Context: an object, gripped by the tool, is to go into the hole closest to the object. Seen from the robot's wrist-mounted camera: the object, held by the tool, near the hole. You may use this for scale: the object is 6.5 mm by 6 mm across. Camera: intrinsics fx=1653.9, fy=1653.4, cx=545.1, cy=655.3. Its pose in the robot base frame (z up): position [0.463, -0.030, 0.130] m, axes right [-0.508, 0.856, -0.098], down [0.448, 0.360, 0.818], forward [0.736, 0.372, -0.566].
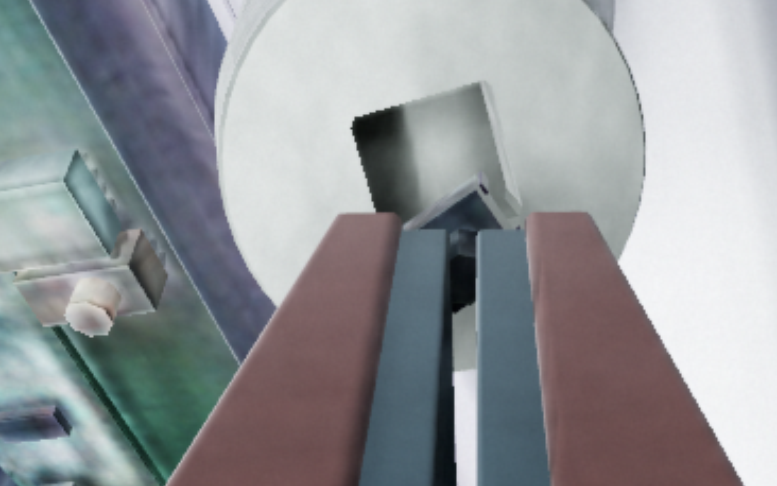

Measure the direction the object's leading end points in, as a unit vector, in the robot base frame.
[0.42, 0.10, -0.90]
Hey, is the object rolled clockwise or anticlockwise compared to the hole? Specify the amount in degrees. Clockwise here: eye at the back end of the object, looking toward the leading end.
Anticlockwise, 21°
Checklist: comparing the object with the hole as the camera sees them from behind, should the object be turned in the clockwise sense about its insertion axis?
Yes
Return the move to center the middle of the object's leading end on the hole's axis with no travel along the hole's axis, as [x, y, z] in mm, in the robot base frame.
[-1.8, -2.3, -1.2]
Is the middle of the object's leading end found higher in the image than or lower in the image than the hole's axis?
Lower
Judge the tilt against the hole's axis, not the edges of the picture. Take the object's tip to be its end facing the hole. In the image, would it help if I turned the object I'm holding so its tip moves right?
No
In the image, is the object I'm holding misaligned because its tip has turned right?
Yes
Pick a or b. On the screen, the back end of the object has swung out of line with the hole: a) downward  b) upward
a
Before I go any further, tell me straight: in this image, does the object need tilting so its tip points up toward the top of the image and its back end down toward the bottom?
No
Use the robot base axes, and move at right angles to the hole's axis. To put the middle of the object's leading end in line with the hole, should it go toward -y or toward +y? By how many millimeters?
-y, 2.3 mm
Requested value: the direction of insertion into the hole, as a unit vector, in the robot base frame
[0.54, 0.00, -0.84]
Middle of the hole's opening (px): (438, 167)
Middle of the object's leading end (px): (465, 229)
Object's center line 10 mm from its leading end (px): (464, 277)
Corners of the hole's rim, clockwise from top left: (348, 119), (490, 78), (523, 214), (388, 254)
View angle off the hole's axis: 13°
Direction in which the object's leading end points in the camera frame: [-0.04, -0.52, 0.85]
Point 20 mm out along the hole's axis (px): (483, 232)
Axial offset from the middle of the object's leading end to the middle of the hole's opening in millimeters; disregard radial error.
Hard to tell from nearly end-on: probably 0 to 11 mm. A look from the side would help.
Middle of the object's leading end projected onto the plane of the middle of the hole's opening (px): (452, 210)
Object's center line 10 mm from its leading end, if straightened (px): (488, 265)
